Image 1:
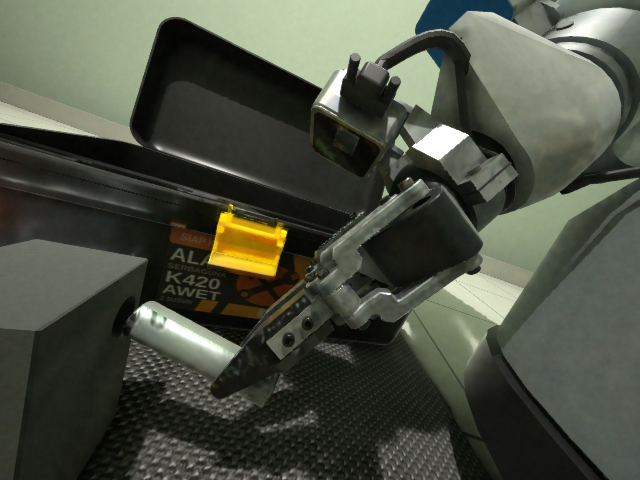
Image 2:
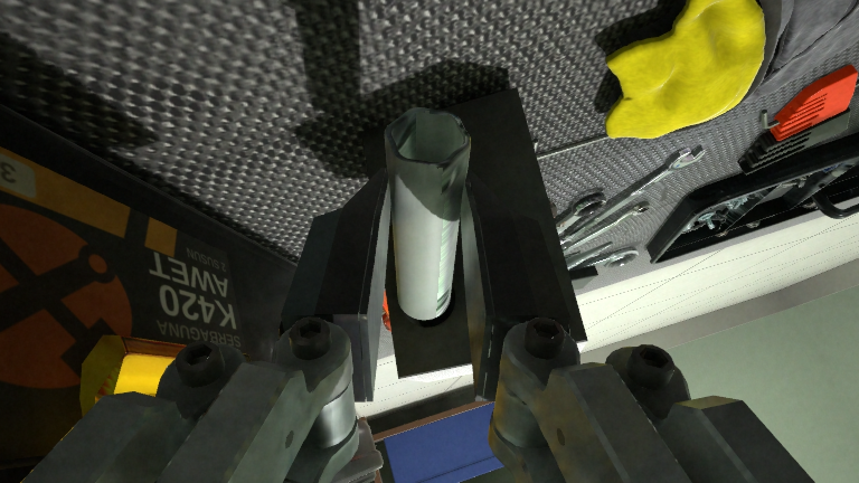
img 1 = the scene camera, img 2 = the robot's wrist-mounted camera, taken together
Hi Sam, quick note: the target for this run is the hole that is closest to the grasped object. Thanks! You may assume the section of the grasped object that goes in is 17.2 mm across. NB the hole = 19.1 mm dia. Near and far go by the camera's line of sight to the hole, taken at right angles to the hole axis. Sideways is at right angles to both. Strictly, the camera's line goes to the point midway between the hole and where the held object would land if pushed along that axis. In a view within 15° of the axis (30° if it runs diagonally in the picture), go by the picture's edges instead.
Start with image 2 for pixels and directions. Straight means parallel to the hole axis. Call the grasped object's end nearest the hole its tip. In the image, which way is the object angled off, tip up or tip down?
Tip down
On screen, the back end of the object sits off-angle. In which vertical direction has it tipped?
Up
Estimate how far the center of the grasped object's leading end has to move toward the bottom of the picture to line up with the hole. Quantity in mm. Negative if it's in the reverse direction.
0
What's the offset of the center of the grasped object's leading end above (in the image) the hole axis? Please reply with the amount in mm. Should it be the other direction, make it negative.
0
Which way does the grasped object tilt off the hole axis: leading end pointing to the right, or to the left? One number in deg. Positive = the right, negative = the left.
-14
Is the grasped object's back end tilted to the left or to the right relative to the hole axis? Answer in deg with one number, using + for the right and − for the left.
14
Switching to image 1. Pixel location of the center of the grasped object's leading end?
(138, 316)
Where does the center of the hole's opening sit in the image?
(124, 316)
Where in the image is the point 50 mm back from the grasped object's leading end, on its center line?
(232, 365)
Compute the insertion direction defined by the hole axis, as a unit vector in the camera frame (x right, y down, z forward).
[-0.91, -0.24, -0.34]
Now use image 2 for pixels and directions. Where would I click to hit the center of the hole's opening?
(427, 298)
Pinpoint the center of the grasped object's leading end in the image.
(424, 297)
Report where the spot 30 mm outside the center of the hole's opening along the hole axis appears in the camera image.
(403, 279)
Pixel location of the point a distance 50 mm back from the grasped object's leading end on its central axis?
(425, 202)
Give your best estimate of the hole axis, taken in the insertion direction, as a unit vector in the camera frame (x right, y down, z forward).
[0.23, 0.29, 0.93]
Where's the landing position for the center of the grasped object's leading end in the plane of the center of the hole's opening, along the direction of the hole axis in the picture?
(427, 300)
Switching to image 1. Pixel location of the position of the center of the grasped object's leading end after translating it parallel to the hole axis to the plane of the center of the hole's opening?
(124, 315)
